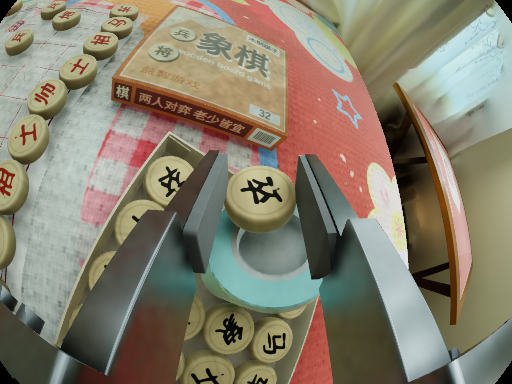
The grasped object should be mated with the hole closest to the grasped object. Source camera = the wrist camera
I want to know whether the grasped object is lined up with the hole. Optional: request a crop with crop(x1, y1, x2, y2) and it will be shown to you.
crop(180, 150, 370, 340)
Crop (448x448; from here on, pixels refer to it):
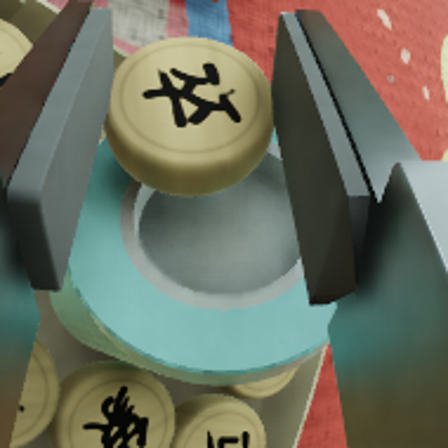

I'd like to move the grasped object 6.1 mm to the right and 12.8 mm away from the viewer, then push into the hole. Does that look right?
No. That move goes the wrong way. Tilt the grasped object's back end 4° to the left and 4° away from the viewer, pivoting on its leading end. Shift the grasped object 6.1 mm to the right and 12.8 mm toward the viewer. Then push it straight in.
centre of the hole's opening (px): (223, 211)
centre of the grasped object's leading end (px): (188, 132)
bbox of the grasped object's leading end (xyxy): [111, 74, 264, 200]
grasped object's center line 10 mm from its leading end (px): (190, 96)
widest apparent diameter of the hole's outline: 178 px
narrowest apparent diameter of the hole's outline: 153 px
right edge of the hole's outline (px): (311, 209)
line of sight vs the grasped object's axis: 35°
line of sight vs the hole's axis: 30°
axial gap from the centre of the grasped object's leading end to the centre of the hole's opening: 5.8 mm
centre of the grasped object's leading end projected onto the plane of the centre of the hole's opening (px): (188, 152)
